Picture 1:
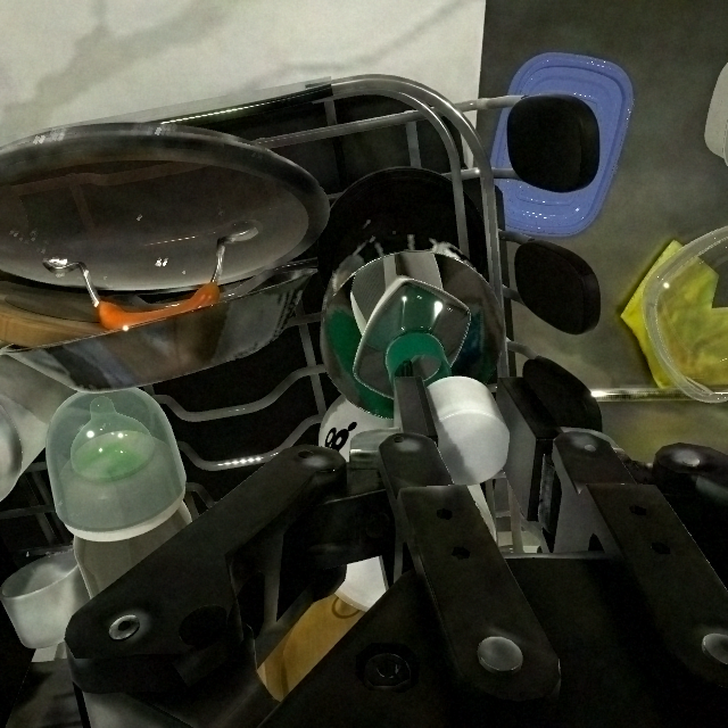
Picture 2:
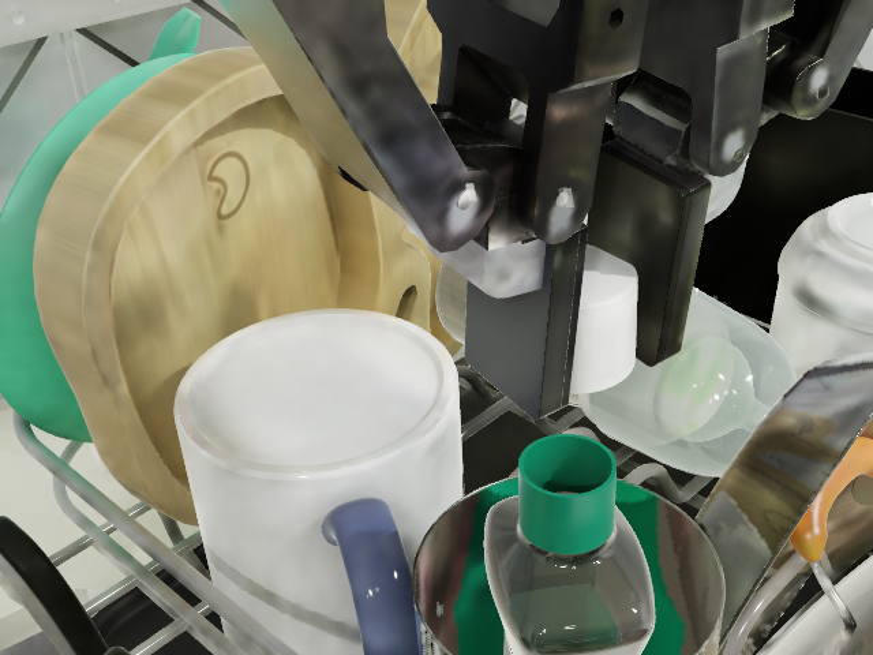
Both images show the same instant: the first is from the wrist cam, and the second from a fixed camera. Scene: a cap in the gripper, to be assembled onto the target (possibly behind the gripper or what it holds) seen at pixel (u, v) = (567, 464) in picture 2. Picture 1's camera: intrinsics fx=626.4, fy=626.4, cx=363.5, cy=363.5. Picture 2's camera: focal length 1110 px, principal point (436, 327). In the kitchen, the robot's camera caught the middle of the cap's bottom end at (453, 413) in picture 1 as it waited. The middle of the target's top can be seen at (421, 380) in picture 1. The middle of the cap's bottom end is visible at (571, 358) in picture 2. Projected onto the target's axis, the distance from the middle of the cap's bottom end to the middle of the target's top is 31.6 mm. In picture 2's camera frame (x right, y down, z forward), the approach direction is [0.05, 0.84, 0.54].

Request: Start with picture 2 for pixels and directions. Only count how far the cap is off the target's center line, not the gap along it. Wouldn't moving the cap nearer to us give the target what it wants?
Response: No

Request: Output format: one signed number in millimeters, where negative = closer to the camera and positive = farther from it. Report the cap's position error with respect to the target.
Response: -7.4

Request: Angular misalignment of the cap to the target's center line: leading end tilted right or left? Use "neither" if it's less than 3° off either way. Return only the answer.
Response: neither

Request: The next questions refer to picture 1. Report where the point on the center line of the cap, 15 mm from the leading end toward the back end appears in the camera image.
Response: (464, 443)

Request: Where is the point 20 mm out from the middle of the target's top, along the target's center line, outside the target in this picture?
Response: (429, 410)

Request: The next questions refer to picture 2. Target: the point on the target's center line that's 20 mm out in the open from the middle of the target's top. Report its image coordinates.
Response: (568, 385)

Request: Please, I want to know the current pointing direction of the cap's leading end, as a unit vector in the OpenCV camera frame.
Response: [0.06, 0.84, 0.53]

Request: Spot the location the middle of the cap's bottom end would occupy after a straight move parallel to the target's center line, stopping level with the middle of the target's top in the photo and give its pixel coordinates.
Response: (568, 488)

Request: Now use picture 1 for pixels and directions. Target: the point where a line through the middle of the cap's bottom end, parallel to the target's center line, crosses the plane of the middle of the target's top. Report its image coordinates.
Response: (436, 364)
